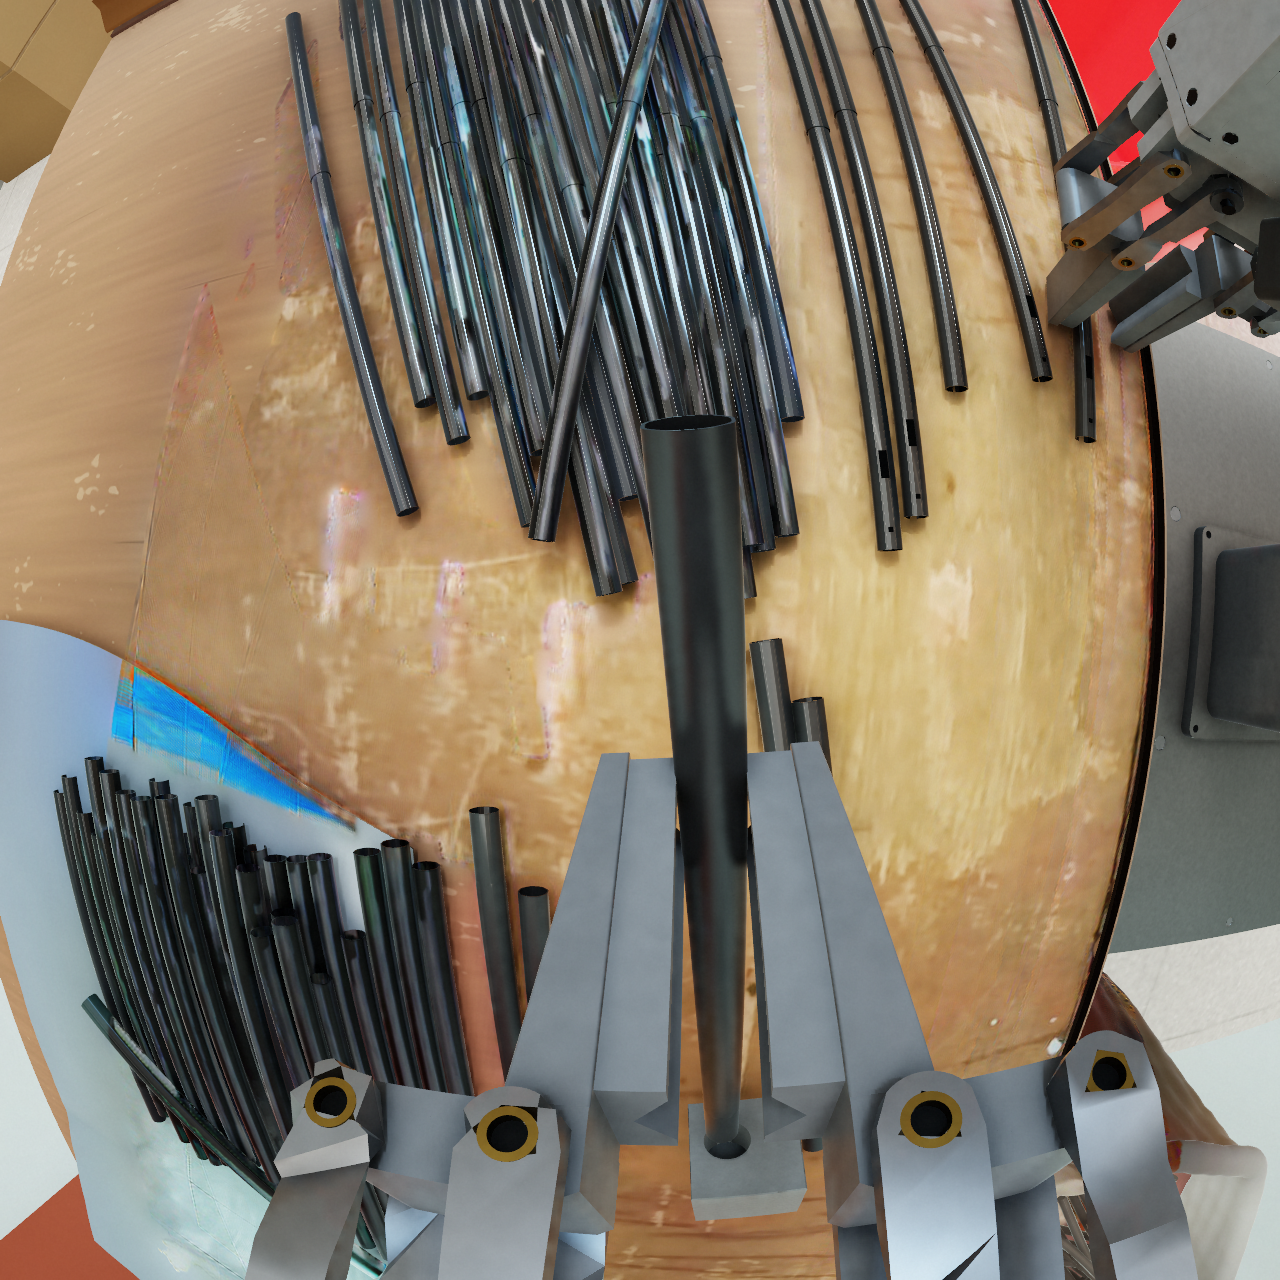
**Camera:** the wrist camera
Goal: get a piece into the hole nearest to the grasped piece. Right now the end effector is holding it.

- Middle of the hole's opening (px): [727, 1140]
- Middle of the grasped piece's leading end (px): [721, 1130]
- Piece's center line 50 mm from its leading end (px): [721, 1080]
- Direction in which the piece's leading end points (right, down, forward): [0.10, 0.87, 0.48]
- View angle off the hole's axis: 18 degrees
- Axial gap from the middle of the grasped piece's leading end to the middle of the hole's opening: 12 mm
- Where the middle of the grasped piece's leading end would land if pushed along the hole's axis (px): [722, 1140]
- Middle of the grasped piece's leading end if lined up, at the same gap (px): [727, 1130]

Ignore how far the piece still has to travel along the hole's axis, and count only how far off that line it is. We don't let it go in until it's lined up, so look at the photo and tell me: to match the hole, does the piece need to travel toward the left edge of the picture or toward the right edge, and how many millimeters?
Toward the right edge, 2 mm

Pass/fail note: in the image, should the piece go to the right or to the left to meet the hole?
To the right

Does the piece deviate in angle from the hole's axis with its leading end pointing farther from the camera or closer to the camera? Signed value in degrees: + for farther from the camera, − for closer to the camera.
1

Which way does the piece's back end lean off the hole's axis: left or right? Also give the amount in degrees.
0 degrees
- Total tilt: 1 degree
